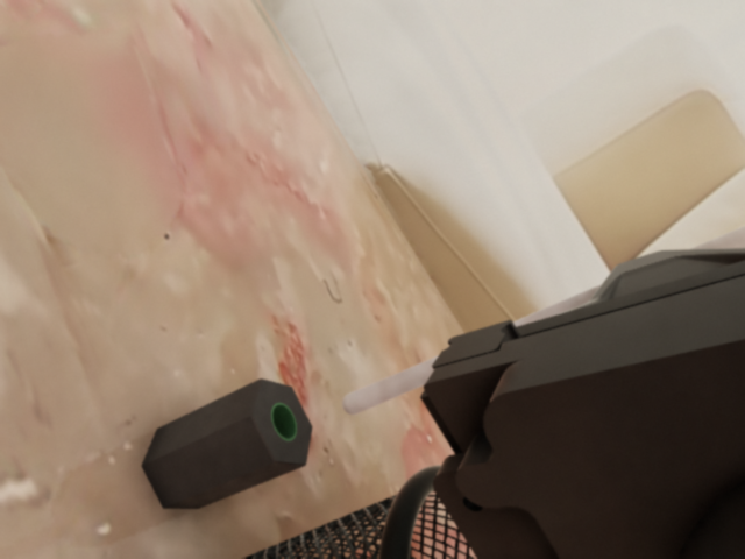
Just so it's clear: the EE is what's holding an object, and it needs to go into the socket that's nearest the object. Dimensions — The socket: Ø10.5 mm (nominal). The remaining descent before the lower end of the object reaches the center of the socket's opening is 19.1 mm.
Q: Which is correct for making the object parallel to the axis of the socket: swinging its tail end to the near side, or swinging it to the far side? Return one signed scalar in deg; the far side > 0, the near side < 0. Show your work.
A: Leading end at [344, 407]
50 mm back along its center line: [499, 341]
If it were straight, that would be at [499, 340]
The difference has a component of 0.3 px to the near side
At about 0.92 px/mm, that's 0.3 / 0.92 = 0.3 mm
Its tail end leans asin(0.3 / 50) = 0° that way
=> 0
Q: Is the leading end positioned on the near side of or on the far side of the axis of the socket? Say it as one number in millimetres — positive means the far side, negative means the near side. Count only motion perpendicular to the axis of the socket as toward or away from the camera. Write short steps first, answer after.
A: Leading end at [344, 407], socket at [284, 421]
Gap along the axis ≈ 19.1 mm
Pushed straight in, it lands at [292, 429]
Its miss has a component of 5.0 px to the far side
Scale that way ≈ 1.89 px/mm
Offset = 5.0 / 1.89 = 2.6 mm
=> 2.6
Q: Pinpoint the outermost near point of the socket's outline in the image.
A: [274, 425]
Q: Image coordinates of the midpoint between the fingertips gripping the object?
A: [649, 273]
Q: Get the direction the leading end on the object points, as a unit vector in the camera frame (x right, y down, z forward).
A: [-0.83, 0.42, 0.38]
